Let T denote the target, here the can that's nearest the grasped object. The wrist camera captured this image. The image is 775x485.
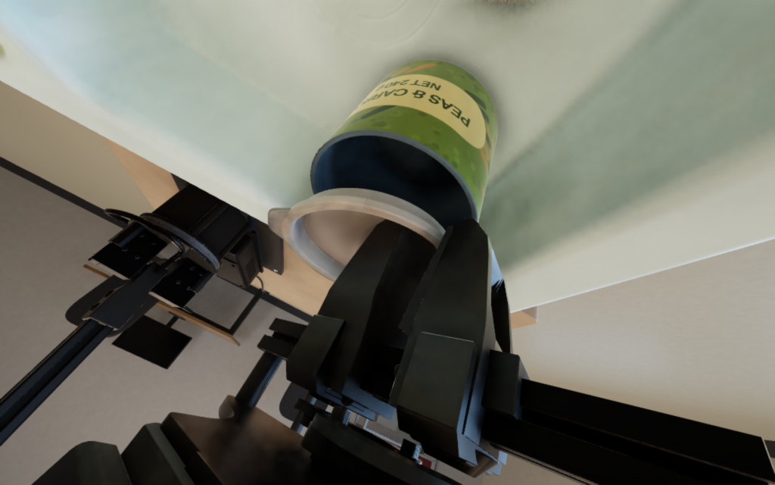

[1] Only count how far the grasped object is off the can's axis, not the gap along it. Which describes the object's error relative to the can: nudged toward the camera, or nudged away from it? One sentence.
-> It's nudged away from the camera.
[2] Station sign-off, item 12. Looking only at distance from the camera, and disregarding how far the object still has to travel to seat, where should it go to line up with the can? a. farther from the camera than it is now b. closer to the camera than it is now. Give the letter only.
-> b
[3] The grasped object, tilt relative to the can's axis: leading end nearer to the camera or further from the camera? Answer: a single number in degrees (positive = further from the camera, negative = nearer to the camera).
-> -1
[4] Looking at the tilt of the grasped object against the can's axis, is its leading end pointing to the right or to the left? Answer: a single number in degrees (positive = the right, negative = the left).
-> -8
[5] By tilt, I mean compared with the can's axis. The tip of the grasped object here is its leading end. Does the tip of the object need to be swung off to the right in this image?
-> Yes.
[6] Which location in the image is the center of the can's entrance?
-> (387, 213)
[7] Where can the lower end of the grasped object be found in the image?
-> (375, 242)
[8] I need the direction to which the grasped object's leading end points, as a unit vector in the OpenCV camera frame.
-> [0.23, -0.82, 0.53]
